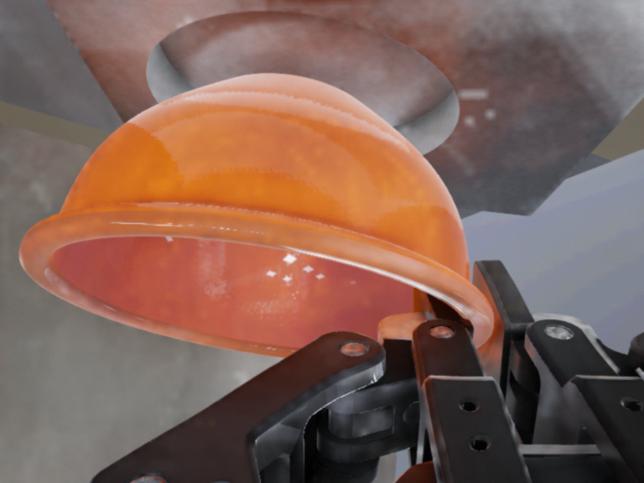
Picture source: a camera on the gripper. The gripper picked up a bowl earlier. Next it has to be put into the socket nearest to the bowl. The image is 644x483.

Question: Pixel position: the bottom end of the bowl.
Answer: (291, 125)
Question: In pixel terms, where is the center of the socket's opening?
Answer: (302, 108)
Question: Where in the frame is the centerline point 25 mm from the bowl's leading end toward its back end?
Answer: (276, 209)
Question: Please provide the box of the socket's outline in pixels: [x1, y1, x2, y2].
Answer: [146, 11, 459, 170]
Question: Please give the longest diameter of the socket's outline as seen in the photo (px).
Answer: 315
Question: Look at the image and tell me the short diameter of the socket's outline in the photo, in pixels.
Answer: 153
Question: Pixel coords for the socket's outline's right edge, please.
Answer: (452, 132)
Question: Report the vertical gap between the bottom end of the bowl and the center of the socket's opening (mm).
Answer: 1.9
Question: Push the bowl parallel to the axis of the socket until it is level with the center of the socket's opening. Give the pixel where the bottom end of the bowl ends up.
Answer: (292, 118)
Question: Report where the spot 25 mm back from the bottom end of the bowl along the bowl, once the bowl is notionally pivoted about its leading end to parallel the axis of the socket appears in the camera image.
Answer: (278, 212)
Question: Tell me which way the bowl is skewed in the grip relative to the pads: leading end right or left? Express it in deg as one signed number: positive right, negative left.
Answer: 7.0
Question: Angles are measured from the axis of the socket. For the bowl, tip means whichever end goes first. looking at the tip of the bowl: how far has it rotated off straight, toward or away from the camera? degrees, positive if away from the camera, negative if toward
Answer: +4.0°
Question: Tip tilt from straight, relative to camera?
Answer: 4.0° away from the camera.
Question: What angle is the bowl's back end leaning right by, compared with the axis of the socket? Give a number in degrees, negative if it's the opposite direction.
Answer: -1.2
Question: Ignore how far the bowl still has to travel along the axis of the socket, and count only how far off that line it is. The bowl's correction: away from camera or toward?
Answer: Toward the camera.
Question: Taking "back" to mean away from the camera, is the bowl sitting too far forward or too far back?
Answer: too far back
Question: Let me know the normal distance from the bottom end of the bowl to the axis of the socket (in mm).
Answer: 7.2
